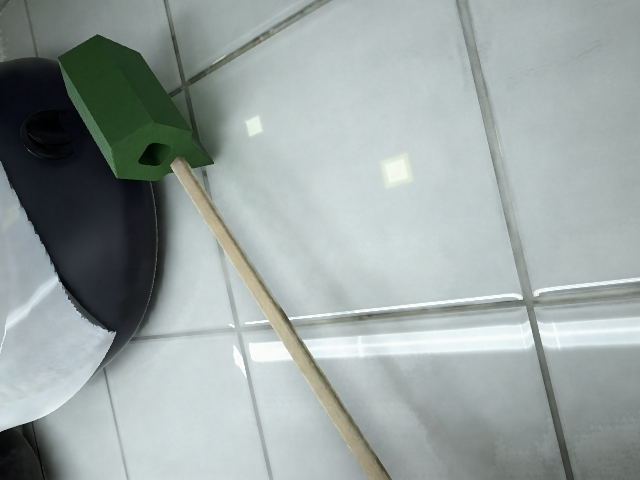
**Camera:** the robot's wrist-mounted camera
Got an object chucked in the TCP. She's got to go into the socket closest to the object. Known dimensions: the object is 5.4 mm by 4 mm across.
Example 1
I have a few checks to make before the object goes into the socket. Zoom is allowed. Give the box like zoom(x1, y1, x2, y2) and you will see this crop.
zoom(120, 130, 230, 240)
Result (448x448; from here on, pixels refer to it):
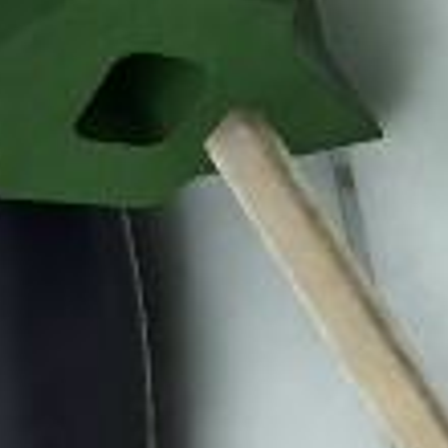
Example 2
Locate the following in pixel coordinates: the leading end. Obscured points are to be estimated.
[235, 131]
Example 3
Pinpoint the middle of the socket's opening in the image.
[143, 100]
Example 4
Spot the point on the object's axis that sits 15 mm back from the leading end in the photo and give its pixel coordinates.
[316, 257]
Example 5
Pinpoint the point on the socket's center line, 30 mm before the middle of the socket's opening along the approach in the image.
[311, 367]
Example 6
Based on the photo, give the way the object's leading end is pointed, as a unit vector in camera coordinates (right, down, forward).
[-0.57, -0.79, 0.21]
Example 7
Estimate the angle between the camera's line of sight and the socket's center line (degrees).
53
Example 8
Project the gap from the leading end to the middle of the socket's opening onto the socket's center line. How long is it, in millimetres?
4.4 mm
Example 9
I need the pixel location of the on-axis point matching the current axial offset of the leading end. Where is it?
[167, 138]
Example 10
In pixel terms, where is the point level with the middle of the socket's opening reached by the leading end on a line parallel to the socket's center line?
[212, 95]
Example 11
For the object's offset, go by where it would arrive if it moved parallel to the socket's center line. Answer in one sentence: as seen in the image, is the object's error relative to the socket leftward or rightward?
Its error is rightward.
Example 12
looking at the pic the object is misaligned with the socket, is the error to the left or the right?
to the right
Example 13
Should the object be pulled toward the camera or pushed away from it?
pulled
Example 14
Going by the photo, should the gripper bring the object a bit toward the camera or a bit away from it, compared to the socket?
A bit toward the camera, 3.4 mm.
